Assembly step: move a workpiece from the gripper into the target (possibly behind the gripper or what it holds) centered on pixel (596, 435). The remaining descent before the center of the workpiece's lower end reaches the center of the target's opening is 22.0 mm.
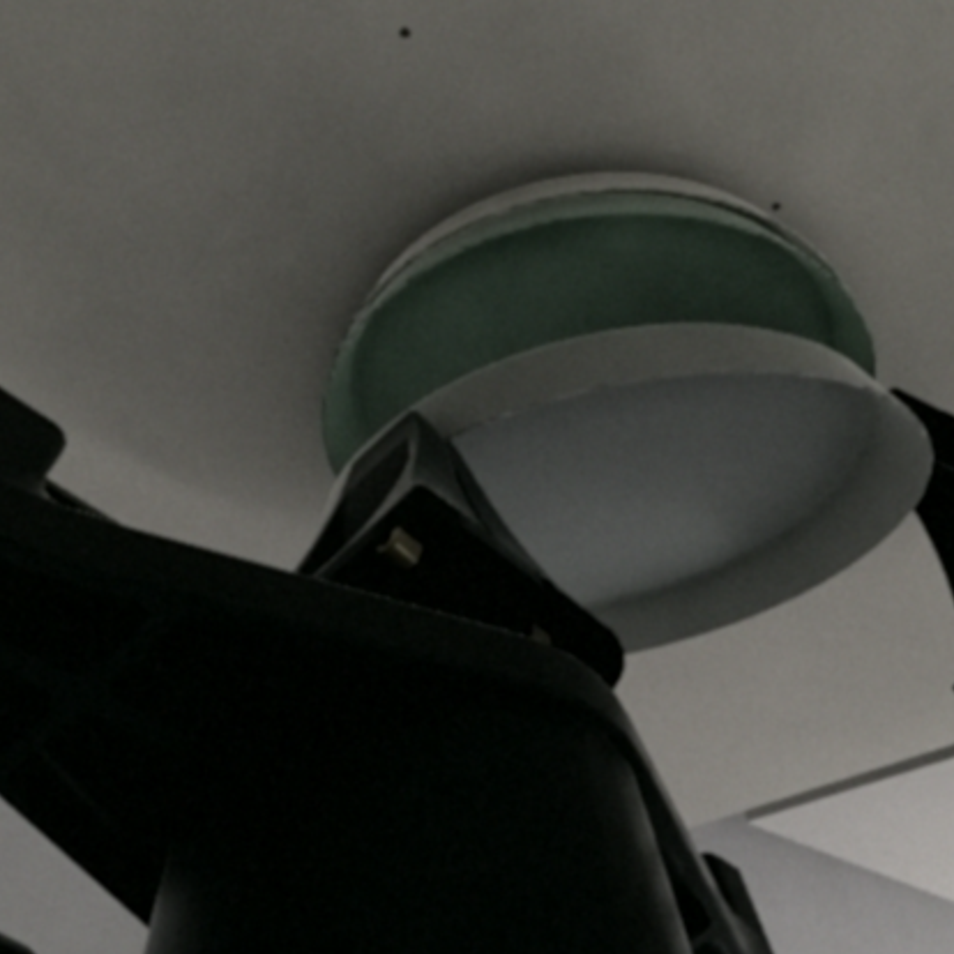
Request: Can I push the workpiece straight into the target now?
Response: Not yet. Tilt the workpiece's rear end 4° to the left and 8° toward the viewer, pivoting on its leading end. Move the workpiece 0.0010 m to the right and 0.0020 m toward the viewer. Then guide it straight in.
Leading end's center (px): [604, 494]
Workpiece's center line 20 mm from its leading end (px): [619, 553]
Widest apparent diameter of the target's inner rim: 545 px
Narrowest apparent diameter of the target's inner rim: 356 px
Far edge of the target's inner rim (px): [621, 572]
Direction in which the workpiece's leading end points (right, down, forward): [-0.15, -0.72, 0.68]
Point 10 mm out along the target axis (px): [601, 459]
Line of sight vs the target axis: 51°
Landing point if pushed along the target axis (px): [594, 440]
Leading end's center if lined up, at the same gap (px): [606, 489]
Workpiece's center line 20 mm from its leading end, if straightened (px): [614, 550]
